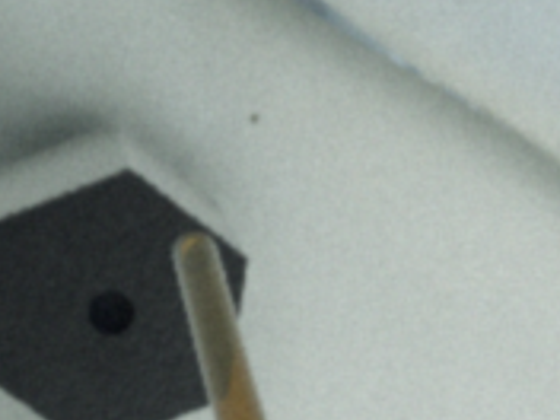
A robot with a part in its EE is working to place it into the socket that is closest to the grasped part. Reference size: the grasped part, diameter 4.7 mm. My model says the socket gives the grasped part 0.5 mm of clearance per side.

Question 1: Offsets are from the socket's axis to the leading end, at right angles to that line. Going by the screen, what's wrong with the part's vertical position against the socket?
It's high
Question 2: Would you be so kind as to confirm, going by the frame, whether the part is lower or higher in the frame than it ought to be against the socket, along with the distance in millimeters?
Higher, 15.0 mm
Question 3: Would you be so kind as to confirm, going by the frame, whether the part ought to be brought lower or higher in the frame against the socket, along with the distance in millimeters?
Lower, 15.0 mm
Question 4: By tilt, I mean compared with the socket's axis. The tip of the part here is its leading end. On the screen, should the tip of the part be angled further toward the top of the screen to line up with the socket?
No
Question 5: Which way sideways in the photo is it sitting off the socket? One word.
right
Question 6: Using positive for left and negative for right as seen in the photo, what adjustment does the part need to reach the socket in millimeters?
+8.4 mm
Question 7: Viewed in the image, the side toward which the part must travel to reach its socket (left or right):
Left
